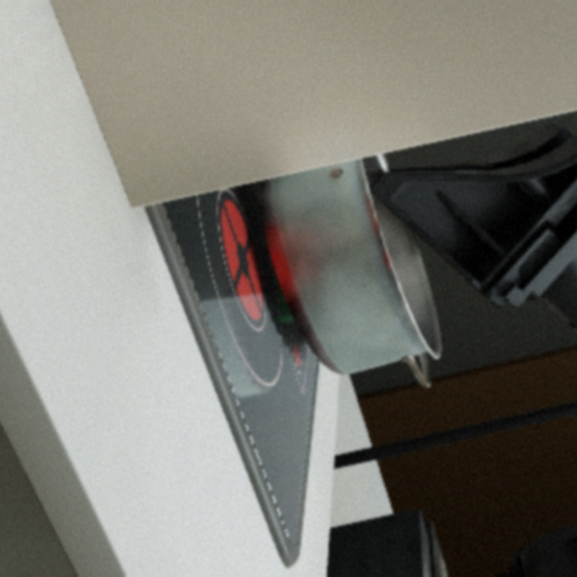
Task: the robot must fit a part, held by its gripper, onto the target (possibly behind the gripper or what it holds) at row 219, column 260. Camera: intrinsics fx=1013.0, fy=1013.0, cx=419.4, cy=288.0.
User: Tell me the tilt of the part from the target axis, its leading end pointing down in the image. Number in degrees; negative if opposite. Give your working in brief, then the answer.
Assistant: Leading end at (298, 270)
50 mm back along its center line: (395, 238)
If it were straight, that would be at (398, 246)
The difference has a component of 8.4 px up in the image
At about 2.08 px/mm, that's 8.4 / 2.08 = 4.0 mm
Its back end leans asin(4.0 / 50) = 5° that way, so its leading end points down in the image
So: 5
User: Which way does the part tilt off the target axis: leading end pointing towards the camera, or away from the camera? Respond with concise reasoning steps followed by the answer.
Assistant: If it were straight, the part would be seen about 80° from end-on
It's seen about 77° from end-on
Its back end leans 80 - 77 = 3° towards the camera, so its leading end points away from the camera
So: away
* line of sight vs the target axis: 78°
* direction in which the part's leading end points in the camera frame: [-0.95, 0.30, 0.12]
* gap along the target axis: 9.0 mm
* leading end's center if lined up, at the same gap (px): (278, 215)
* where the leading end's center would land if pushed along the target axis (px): (280, 274)
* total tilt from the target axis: 5°
